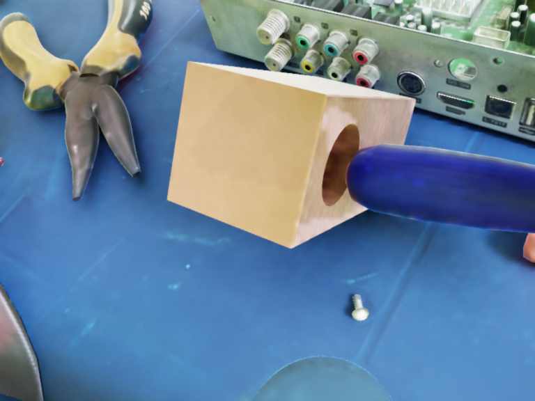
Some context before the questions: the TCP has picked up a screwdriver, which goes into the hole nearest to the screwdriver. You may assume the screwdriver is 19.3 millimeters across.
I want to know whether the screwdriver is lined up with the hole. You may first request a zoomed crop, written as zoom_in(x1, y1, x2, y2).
zoom_in(245, 20, 535, 310)
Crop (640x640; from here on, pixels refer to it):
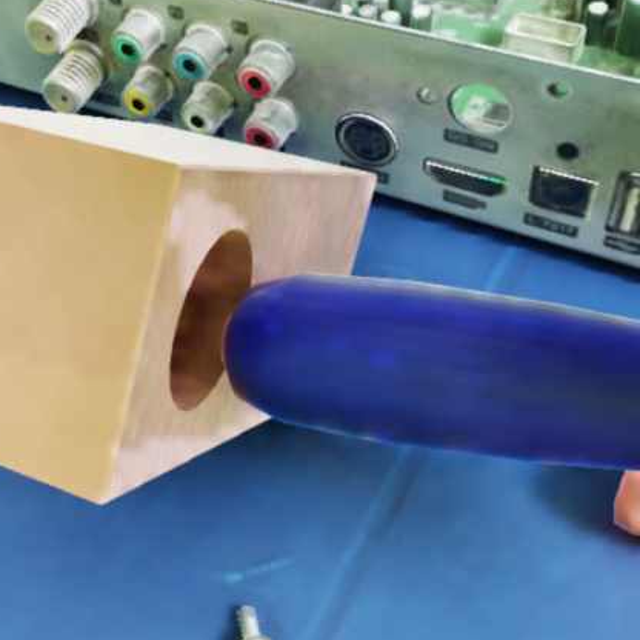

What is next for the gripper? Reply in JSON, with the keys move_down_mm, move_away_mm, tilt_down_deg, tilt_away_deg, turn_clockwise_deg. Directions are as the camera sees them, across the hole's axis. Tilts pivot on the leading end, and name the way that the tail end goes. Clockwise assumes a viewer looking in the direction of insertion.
{"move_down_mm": -1.4, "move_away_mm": -2.5, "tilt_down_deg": 8, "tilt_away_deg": 4, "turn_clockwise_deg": 0}
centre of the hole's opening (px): (212, 321)
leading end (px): (232, 339)
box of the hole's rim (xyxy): [169, 228, 252, 411]
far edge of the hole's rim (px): (240, 330)
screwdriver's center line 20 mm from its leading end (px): (388, 361)
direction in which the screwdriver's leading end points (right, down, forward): [-0.85, -0.16, 0.51]
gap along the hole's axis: 0.2 cm
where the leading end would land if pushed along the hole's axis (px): (215, 333)
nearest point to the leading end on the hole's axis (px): (230, 326)
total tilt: 9°
